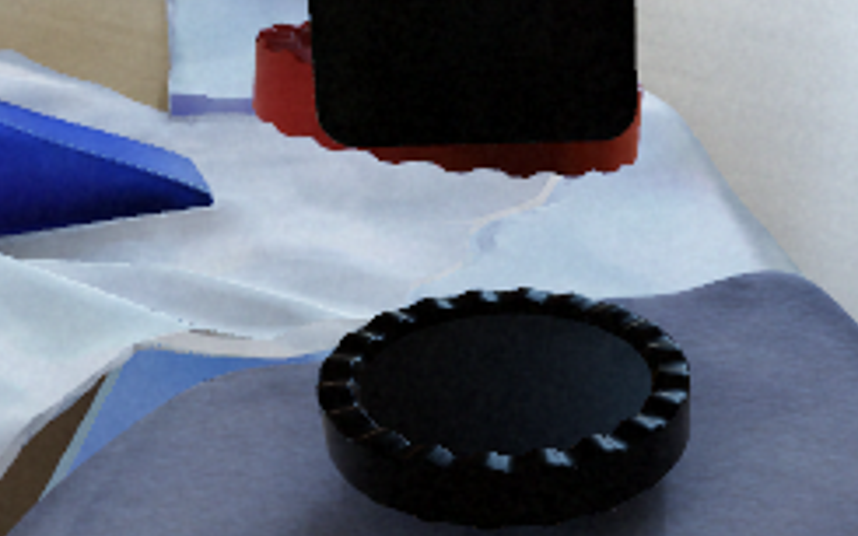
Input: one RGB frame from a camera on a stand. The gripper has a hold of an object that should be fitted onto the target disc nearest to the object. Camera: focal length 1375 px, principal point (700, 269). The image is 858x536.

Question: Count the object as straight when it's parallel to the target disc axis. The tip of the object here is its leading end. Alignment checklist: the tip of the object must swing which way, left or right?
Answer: right
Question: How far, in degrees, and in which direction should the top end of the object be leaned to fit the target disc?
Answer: 8° to the left
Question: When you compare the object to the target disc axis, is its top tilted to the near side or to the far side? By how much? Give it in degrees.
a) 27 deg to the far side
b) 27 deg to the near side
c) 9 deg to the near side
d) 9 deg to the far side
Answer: d
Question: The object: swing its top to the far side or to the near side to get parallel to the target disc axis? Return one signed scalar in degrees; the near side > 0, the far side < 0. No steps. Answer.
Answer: 9
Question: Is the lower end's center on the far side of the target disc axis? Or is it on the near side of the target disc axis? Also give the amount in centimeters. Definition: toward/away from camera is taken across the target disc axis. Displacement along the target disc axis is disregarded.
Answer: 0.55 cm to the far side
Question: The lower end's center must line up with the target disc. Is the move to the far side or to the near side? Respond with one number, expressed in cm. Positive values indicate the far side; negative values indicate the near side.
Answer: -0.55
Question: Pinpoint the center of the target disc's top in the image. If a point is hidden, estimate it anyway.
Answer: (506, 365)
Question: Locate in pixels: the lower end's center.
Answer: (450, 131)
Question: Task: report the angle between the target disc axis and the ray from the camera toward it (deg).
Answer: 61
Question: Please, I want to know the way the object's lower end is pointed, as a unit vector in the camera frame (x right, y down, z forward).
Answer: [-0.16, 0.95, 0.26]
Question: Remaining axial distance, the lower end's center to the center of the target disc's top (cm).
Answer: 1.90 cm
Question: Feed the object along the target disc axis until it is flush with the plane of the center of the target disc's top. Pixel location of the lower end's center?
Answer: (457, 336)
